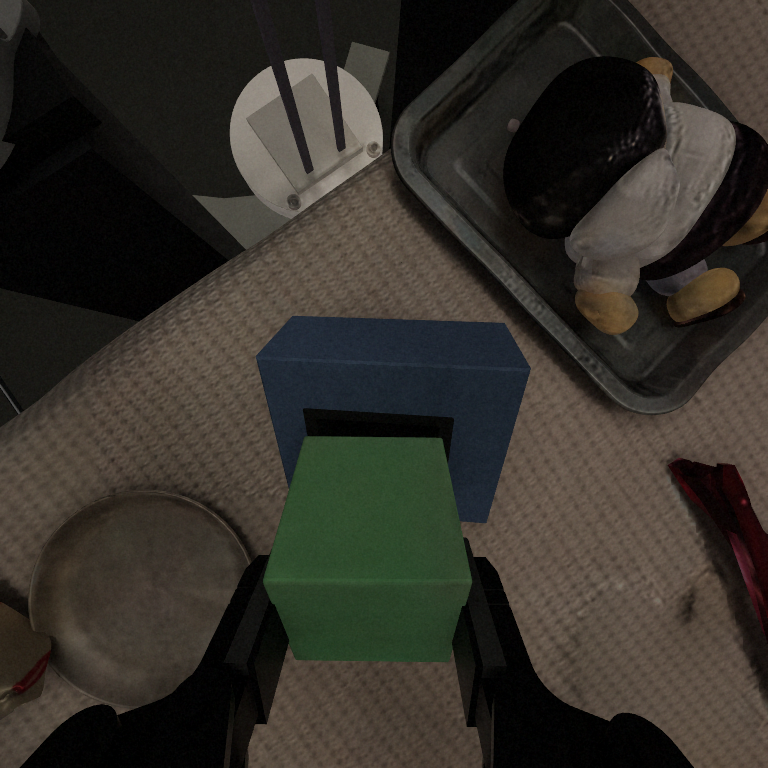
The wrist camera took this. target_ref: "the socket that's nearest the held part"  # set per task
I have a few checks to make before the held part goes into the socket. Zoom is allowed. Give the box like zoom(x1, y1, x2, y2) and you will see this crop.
zoom(190, 290, 580, 680)
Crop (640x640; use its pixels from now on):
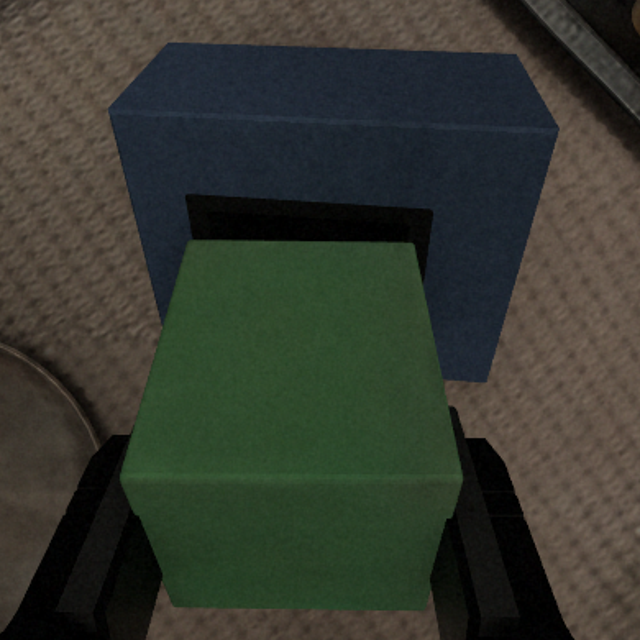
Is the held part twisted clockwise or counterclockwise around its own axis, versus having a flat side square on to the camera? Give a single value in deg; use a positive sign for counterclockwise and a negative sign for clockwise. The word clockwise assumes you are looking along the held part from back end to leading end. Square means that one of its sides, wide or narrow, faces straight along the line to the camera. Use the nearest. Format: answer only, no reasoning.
3
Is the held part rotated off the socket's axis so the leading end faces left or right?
Left
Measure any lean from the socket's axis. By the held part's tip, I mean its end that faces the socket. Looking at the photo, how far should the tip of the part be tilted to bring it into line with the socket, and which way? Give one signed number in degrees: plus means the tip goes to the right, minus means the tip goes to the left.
4°
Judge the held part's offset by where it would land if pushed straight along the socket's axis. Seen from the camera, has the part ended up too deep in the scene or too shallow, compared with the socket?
Too shallow
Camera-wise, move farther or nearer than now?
Farther
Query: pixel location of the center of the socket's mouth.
(308, 288)
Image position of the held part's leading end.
(304, 315)
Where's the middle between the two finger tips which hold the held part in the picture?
(299, 458)
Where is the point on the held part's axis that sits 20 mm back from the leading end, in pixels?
(300, 390)
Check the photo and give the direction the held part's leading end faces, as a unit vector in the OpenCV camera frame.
[0.02, -0.55, 0.84]
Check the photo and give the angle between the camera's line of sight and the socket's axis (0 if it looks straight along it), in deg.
48
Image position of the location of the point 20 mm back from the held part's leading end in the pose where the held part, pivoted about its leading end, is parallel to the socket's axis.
(293, 390)
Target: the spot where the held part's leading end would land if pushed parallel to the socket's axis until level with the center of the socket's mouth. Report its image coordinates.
(310, 270)
